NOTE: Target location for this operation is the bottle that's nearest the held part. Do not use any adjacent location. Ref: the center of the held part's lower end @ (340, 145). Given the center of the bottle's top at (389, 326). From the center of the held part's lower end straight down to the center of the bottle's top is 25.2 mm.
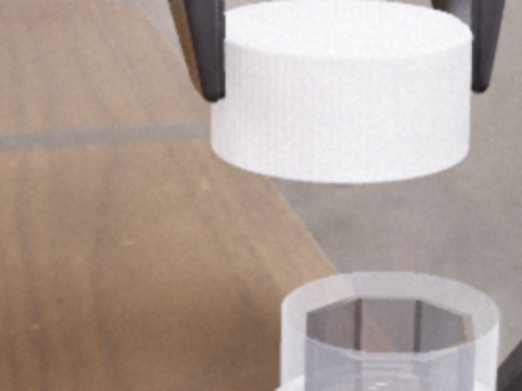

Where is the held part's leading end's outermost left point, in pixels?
(212, 142)

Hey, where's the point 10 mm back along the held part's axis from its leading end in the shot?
(341, 78)

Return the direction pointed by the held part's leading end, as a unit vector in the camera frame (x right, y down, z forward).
[-0.04, 0.94, 0.34]

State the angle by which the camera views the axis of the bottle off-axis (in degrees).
67.5°

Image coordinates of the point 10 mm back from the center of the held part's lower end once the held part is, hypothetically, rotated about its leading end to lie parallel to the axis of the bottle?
(341, 78)

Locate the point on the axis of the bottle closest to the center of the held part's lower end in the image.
(393, 161)

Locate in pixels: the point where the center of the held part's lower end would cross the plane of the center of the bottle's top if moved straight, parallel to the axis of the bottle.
(338, 306)

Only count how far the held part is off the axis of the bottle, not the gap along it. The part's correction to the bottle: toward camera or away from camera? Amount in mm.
Toward camera, 7 mm.
